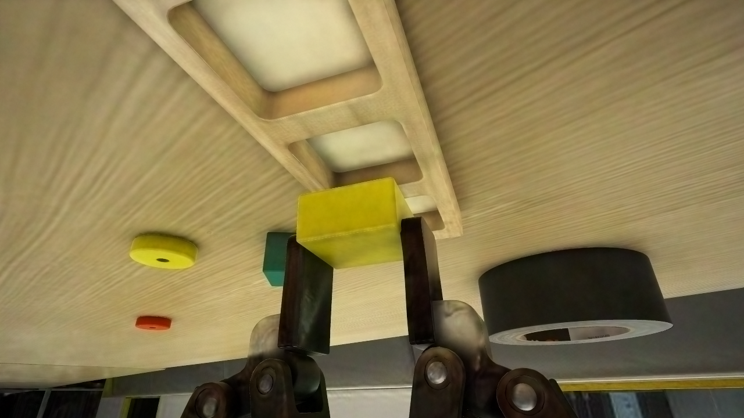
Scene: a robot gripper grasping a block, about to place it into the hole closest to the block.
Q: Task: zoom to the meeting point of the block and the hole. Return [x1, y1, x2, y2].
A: [200, 50, 480, 330]
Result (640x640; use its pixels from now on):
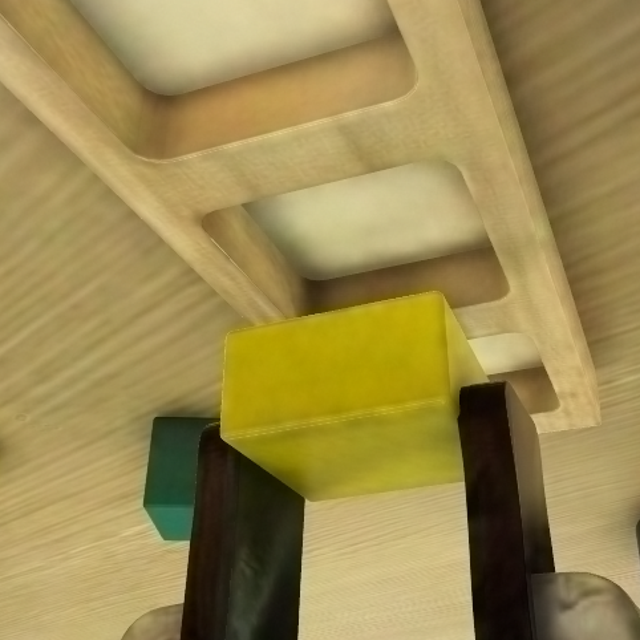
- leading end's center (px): [366, 356]
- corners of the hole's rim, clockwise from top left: [190, 216], [453, 154], [515, 298], [302, 337]
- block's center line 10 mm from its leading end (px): [368, 417]
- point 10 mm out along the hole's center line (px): [365, 316]
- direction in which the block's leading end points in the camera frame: [-0.03, -0.89, 0.45]
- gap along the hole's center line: 16 mm
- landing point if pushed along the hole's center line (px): [366, 266]
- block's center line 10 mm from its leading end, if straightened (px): [366, 417]
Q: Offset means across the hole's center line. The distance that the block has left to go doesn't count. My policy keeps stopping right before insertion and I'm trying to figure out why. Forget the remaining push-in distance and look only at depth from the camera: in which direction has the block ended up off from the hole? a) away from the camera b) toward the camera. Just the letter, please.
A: a
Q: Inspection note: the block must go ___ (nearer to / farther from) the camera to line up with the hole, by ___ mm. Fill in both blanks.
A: Nearer to, 2 mm
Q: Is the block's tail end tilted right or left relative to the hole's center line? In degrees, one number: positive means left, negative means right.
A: -1.2
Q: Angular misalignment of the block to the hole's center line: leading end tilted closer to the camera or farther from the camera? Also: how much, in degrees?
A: 0.1° closer
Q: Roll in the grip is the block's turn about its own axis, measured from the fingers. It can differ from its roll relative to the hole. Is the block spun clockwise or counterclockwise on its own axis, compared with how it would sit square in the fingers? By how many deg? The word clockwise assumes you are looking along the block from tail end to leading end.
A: 1.7° clockwise
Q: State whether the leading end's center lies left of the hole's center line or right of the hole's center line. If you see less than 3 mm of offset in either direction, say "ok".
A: ok
